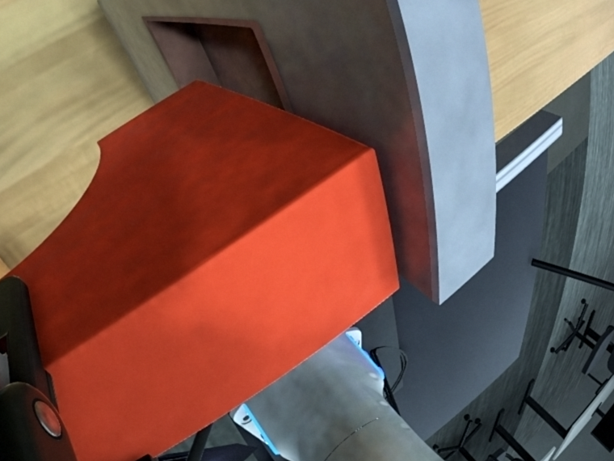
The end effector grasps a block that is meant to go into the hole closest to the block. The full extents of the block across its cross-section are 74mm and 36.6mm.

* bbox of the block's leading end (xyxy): [197, 77, 399, 289]
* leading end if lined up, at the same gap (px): (206, 82)
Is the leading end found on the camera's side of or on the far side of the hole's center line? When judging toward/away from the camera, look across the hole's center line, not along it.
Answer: camera's side
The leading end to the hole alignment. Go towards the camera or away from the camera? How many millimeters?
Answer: away, 22.1 mm
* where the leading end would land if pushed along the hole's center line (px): (293, 159)
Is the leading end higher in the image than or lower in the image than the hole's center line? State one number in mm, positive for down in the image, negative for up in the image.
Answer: 29.8
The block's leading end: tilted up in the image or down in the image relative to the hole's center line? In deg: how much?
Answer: up, 1°
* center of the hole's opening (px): (212, 78)
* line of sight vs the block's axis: 70°
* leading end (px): (286, 163)
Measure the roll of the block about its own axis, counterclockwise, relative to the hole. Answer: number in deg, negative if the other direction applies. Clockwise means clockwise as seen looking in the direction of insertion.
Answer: 0
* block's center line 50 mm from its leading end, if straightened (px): (115, 273)
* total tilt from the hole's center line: 1°
